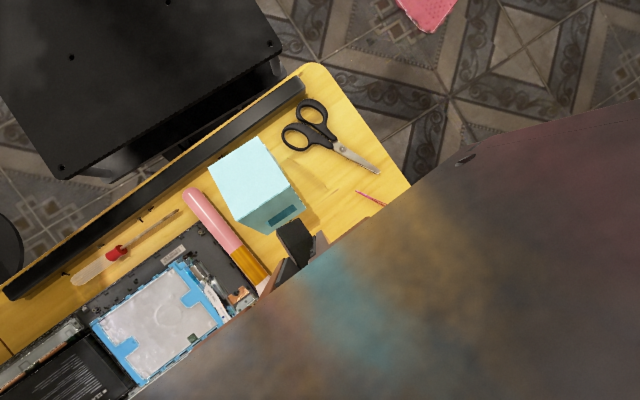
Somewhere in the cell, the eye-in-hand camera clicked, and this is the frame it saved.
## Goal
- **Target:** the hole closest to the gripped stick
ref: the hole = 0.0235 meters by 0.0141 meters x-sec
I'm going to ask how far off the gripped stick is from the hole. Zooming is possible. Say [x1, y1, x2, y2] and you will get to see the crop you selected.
[230, 180, 340, 290]
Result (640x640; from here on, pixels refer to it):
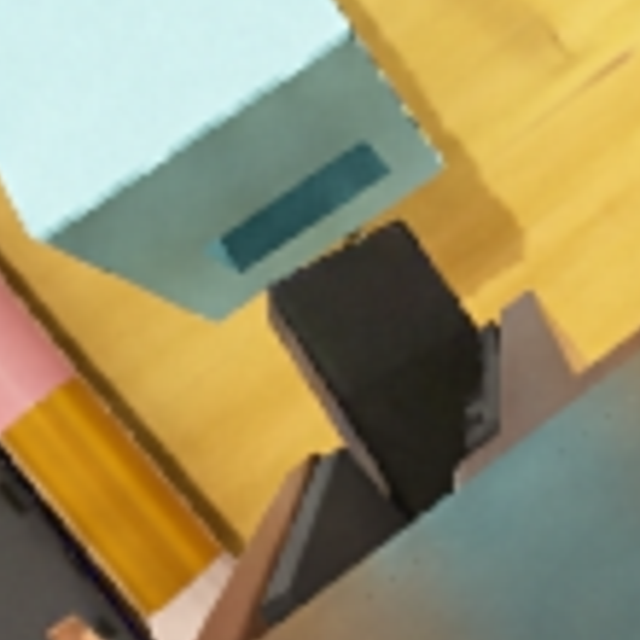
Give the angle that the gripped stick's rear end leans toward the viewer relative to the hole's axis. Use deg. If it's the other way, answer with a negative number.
0
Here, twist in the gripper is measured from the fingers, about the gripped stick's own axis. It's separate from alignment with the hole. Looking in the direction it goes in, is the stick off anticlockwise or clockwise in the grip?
clockwise
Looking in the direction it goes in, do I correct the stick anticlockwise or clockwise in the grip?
anticlockwise
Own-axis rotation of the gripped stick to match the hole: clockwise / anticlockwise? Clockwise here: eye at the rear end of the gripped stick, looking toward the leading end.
Anticlockwise
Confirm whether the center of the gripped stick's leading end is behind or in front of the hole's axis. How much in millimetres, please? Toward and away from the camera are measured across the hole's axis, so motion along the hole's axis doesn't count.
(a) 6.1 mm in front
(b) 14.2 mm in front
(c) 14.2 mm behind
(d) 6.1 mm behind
a
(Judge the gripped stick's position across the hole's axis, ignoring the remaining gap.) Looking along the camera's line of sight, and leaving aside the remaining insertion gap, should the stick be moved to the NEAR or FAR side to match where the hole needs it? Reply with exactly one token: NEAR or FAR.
FAR
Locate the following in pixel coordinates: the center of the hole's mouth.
(300, 209)
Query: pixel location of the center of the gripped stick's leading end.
(332, 264)
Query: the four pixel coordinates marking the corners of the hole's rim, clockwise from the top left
(199, 250), (364, 139), (392, 171), (240, 274)
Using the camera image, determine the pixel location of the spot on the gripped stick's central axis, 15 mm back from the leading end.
(399, 369)
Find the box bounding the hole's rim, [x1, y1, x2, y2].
[199, 139, 392, 274]
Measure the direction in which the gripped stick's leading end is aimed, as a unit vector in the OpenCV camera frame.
[-0.56, -0.76, 0.34]
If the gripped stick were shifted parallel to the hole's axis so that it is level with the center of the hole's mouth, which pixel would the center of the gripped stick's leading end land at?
(288, 194)
